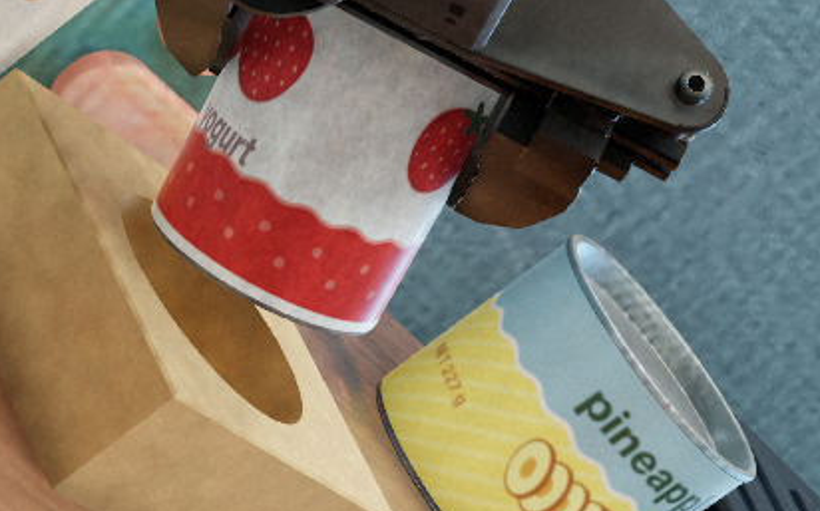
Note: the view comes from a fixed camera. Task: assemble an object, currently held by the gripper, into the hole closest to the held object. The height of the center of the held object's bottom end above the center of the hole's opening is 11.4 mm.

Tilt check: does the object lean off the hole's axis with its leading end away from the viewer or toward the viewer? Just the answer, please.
away

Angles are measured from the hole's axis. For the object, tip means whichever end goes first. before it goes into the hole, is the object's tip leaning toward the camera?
no

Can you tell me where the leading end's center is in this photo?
[260, 269]

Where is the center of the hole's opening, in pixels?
[213, 308]

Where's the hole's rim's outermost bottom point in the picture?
[298, 421]

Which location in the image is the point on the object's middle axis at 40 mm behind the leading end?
[368, 71]

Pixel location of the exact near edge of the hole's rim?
[182, 331]

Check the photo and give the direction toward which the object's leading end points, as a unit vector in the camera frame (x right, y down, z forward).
[-0.45, 0.85, 0.29]

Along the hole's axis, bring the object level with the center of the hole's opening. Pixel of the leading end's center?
[210, 307]

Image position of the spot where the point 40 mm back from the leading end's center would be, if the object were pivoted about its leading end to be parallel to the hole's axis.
[441, 132]
